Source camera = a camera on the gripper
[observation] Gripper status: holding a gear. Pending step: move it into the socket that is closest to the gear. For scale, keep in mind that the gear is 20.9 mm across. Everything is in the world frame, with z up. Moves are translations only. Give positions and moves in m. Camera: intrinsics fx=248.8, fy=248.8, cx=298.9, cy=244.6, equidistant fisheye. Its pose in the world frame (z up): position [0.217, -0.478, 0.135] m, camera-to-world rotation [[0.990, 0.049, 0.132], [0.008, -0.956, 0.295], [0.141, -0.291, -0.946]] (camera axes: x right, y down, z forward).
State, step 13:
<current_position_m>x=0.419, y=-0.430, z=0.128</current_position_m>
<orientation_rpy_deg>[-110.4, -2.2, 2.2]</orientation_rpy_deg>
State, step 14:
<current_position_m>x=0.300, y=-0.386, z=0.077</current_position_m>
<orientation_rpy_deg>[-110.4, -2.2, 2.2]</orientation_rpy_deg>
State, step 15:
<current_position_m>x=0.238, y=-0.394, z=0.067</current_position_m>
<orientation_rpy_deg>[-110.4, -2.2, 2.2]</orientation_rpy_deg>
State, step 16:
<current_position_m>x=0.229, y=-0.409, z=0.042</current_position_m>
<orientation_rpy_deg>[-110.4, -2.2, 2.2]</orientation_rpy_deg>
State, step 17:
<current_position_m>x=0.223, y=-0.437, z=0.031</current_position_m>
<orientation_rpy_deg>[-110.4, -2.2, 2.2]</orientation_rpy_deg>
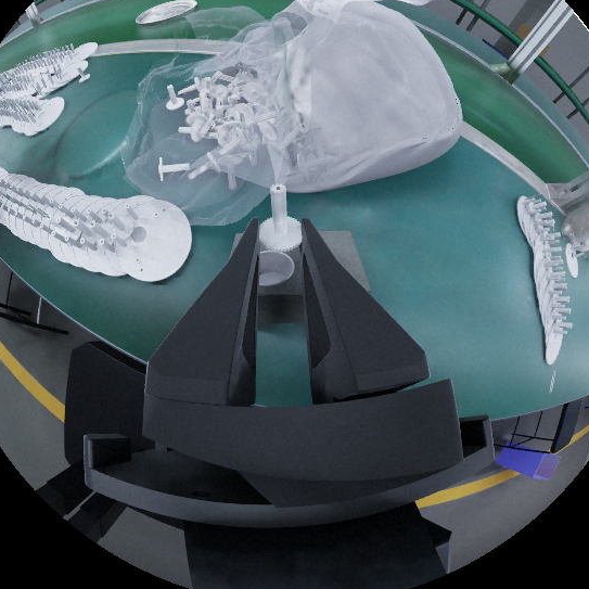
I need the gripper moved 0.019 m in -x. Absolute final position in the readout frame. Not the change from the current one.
x=0.204, y=-0.437, z=0.031
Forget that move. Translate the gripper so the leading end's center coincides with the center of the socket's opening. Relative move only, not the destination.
x=-0.005, y=-0.010, z=-0.023
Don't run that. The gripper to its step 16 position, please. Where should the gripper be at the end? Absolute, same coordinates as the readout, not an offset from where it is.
x=0.229, y=-0.409, z=0.042
